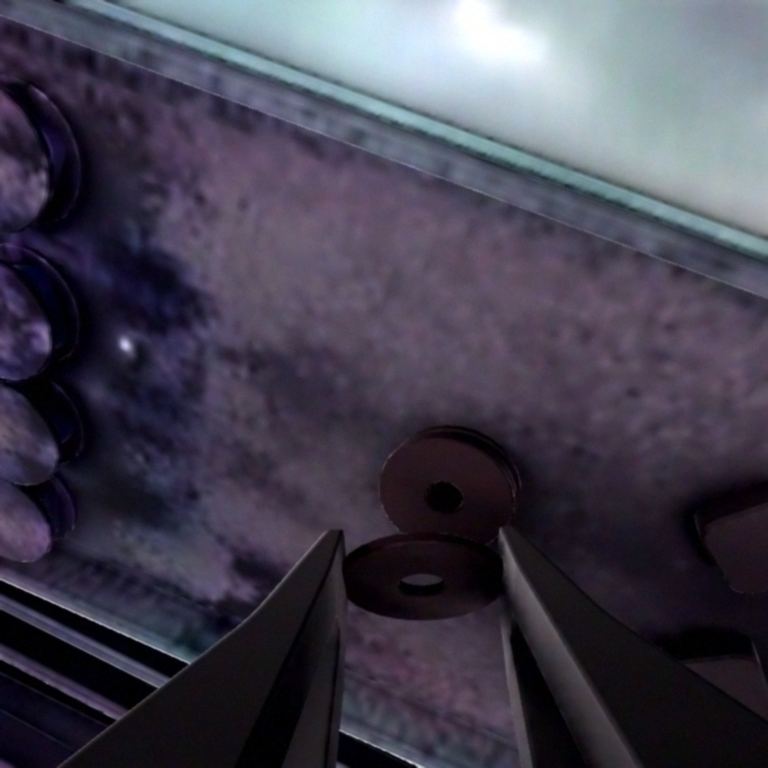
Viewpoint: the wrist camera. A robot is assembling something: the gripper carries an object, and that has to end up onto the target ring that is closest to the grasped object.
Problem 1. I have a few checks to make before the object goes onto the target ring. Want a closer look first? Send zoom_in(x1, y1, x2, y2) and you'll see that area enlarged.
zoom_in(260, 290, 700, 730)
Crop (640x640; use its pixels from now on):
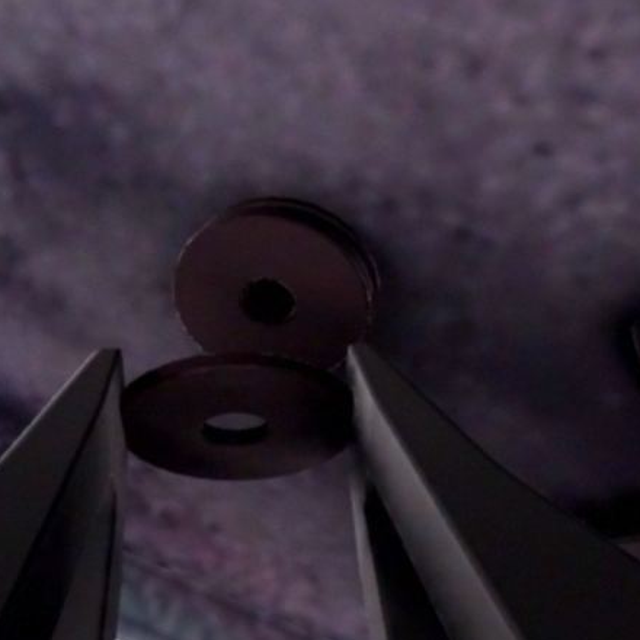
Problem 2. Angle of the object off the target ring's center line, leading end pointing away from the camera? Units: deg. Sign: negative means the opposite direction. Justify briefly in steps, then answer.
If it were straight, the object would be seen about 44° from end-on
It's seen about 63° from end-on
Its back end leans 63 - 44 = 19° away from the camera, so its leading end points towards the camera
Answer: -19
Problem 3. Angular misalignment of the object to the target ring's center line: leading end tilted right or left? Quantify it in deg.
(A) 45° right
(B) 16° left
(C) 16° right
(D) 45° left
B
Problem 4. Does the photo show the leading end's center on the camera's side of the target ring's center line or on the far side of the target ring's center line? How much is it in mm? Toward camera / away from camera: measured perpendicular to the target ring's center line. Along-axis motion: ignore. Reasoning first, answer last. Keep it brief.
Leading end at [235, 413], target ring at [267, 303]
Gap along the axis ≈ 26.2 mm
Pushed straight on, it lands at [269, 289]
Its miss has a component of 13.3 px towards the camera
Scale that way ≈ 5.55 px/mm
Offset = 13.3 / 5.55 = 2.4 mm
Answer: camera's side, 2.4 mm
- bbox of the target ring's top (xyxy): [171, 217, 368, 382]
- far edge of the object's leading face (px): [211, 464]
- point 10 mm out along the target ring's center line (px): [256, 345]
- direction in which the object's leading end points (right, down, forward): [0.01, -0.72, 0.69]
